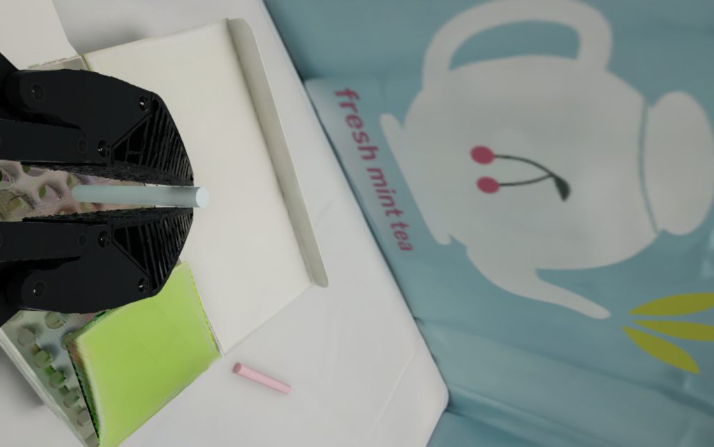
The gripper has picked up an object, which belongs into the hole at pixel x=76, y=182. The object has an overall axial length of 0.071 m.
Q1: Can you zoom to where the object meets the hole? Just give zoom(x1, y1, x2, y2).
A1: zoom(40, 140, 140, 240)
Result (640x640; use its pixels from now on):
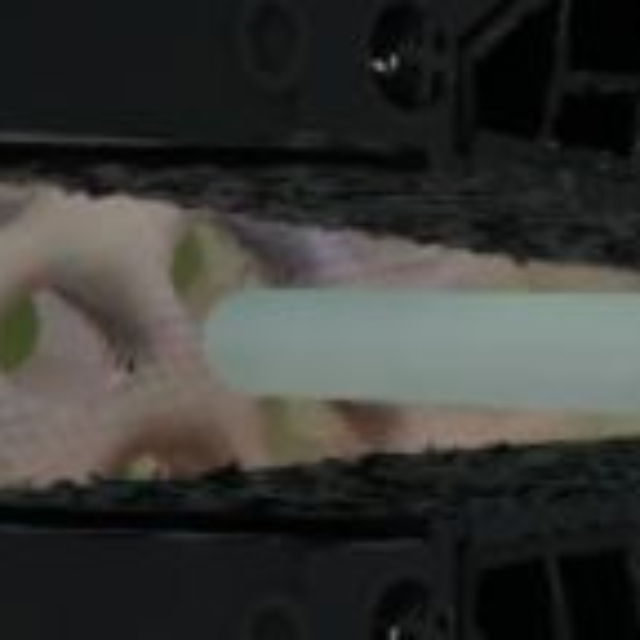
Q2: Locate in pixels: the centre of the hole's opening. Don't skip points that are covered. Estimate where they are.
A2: (237, 274)
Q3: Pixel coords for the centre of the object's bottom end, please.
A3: (247, 342)
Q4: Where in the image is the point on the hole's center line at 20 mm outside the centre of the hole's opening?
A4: (349, 295)
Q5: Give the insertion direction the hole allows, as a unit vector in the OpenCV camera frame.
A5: [-0.77, -0.13, 0.62]
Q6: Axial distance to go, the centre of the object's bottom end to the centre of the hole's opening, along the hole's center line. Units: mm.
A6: 3.7 mm
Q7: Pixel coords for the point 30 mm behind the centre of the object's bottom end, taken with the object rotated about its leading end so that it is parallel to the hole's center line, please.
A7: (424, 381)
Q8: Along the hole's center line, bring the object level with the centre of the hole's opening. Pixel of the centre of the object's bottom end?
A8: (227, 337)
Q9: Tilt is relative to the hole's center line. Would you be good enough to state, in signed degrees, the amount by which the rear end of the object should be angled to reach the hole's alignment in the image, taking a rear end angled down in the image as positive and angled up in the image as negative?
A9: +7°
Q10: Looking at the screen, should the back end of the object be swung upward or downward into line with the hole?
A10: downward
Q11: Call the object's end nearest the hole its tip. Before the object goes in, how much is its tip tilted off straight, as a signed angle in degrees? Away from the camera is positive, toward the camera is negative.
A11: -18°
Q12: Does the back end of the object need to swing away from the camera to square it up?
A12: No
